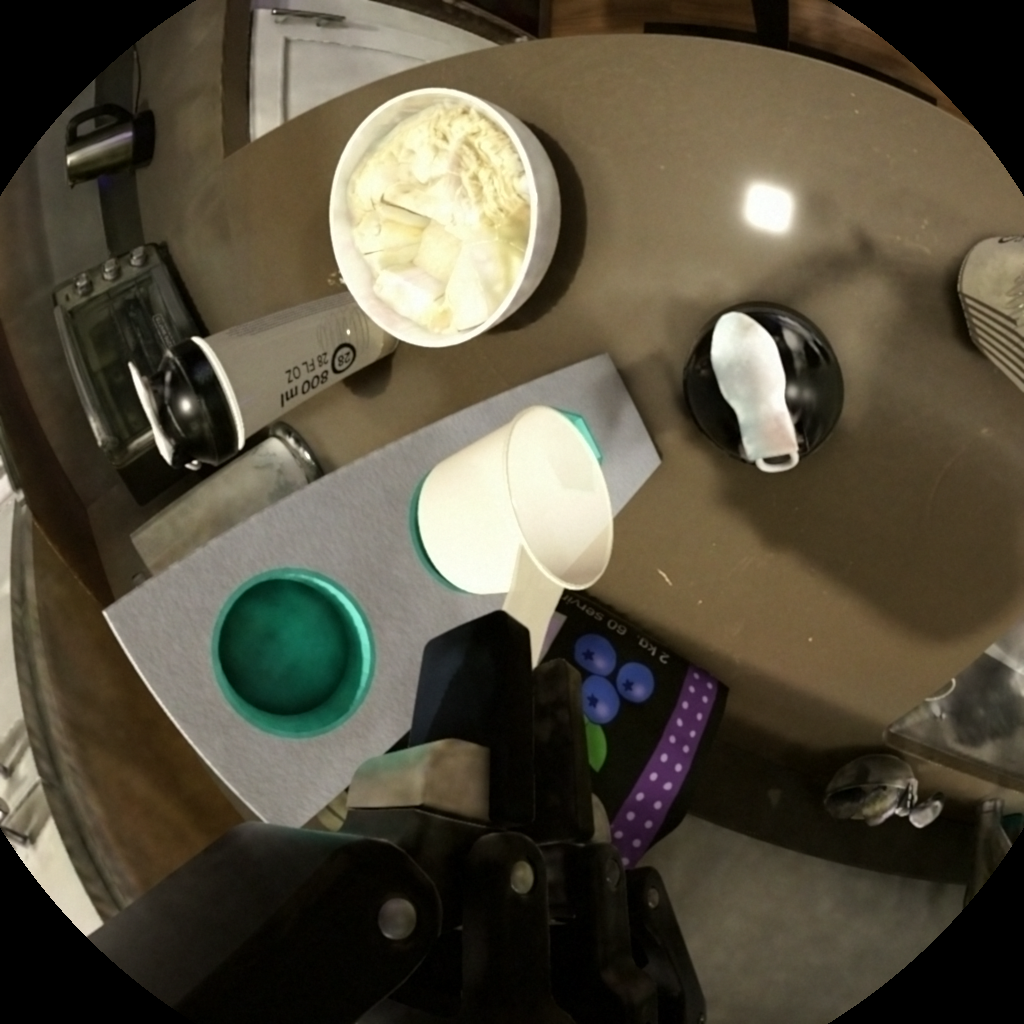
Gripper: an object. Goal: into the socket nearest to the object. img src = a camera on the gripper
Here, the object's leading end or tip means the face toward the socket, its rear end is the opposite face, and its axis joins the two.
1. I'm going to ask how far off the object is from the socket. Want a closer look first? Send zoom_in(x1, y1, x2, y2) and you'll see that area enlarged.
zoom_in(310, 370, 700, 760)
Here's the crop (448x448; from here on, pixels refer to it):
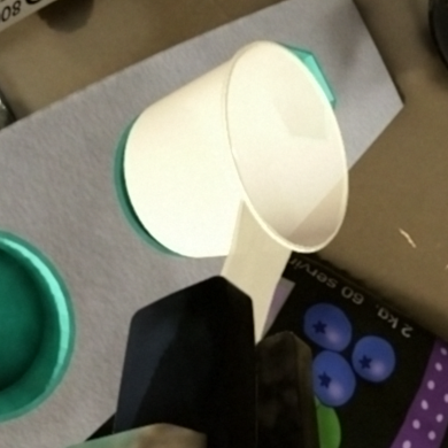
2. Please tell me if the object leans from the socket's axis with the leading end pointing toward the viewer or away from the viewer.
Toward
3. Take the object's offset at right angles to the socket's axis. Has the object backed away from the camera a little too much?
No
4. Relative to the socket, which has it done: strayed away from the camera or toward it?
toward
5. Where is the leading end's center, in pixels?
(185, 177)
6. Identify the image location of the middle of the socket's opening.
(184, 178)
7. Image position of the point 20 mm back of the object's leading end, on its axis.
(241, 160)
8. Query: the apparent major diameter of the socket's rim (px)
144
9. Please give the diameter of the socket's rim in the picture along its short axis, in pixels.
115
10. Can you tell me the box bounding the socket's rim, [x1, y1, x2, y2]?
[120, 109, 238, 251]
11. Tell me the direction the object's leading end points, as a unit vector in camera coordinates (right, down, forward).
[-0.75, 0.23, 0.62]
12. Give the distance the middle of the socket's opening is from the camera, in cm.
15.5 cm
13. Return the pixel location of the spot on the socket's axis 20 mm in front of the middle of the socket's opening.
(223, 166)
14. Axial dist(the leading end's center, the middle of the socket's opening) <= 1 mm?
No
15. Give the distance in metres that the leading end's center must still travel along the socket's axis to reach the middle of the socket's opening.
0.0189 m
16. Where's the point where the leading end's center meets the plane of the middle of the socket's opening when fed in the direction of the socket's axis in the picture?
(150, 188)
